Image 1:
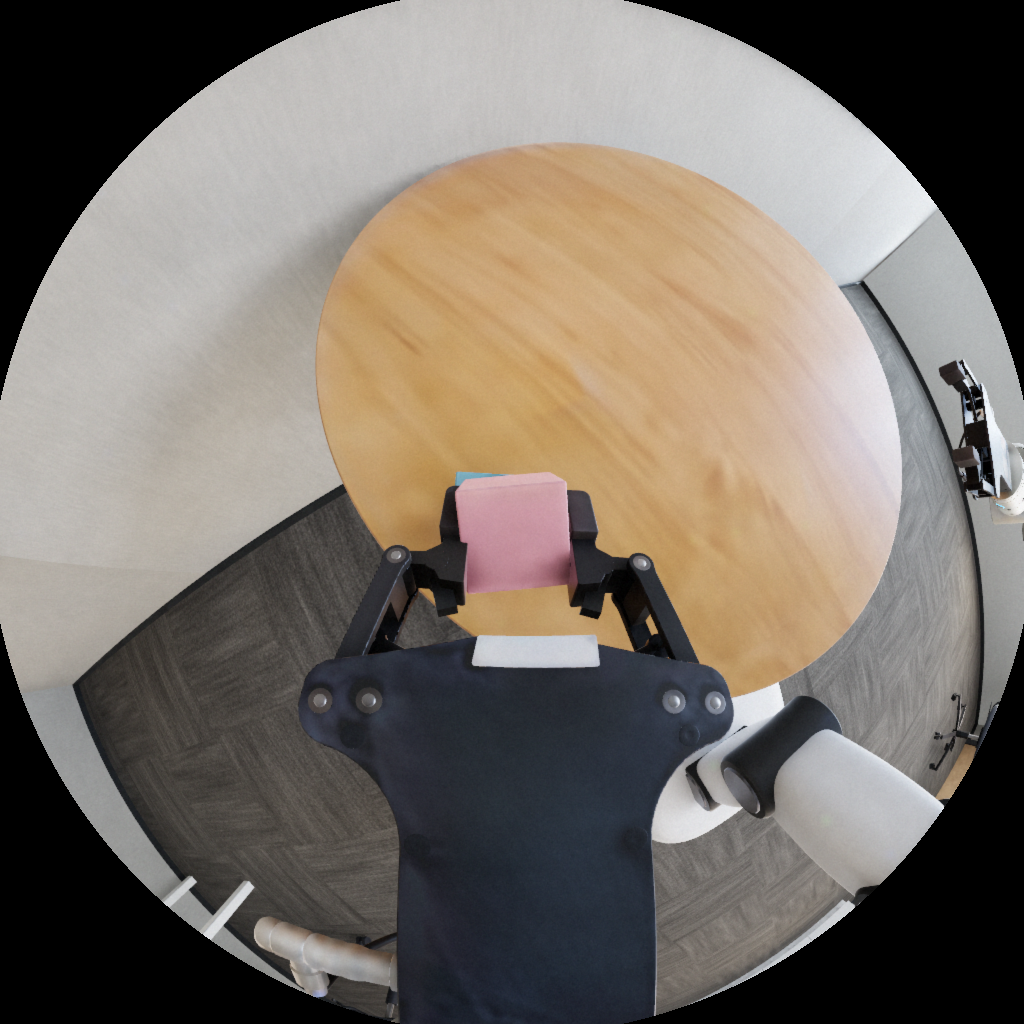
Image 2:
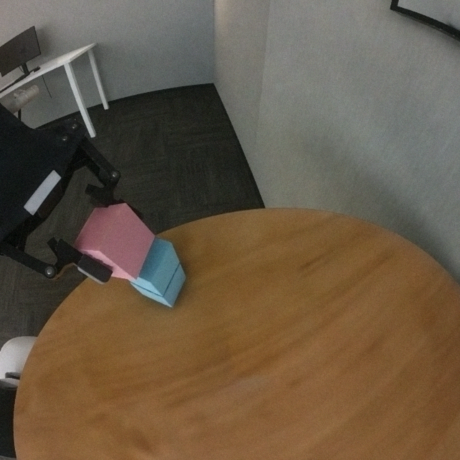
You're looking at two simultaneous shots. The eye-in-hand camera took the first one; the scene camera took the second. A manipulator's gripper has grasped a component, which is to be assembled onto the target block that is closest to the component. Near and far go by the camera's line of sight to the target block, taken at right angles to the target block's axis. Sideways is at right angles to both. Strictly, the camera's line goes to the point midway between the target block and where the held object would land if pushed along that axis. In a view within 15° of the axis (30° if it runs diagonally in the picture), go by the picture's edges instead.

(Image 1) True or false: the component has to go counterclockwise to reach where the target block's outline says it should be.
False.
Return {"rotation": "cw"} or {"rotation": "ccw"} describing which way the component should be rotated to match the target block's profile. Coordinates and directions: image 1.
{"rotation": "cw"}
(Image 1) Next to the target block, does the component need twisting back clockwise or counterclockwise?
clockwise
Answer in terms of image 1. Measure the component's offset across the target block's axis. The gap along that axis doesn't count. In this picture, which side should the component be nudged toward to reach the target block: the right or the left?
It should be nudged toward the left.
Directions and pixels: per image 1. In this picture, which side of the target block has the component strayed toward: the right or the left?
It has strayed toward the right.
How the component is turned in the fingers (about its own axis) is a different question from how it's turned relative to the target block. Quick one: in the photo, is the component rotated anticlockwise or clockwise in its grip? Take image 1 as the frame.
It's rotated anticlockwise in its grip.
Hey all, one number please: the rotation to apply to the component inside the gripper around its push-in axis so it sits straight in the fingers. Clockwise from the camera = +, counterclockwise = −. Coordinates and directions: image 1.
8°
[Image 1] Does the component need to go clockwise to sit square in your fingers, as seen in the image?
Yes
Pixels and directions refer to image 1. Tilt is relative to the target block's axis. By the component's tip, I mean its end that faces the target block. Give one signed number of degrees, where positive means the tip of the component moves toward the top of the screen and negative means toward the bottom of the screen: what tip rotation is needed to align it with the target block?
-20
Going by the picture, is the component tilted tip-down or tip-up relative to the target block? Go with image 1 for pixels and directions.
tip-up
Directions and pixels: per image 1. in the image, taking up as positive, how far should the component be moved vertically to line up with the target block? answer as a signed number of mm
+3.0 mm
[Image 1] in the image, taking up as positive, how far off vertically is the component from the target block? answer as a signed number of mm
-3.0 mm
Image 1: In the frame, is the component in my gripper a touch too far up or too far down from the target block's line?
down
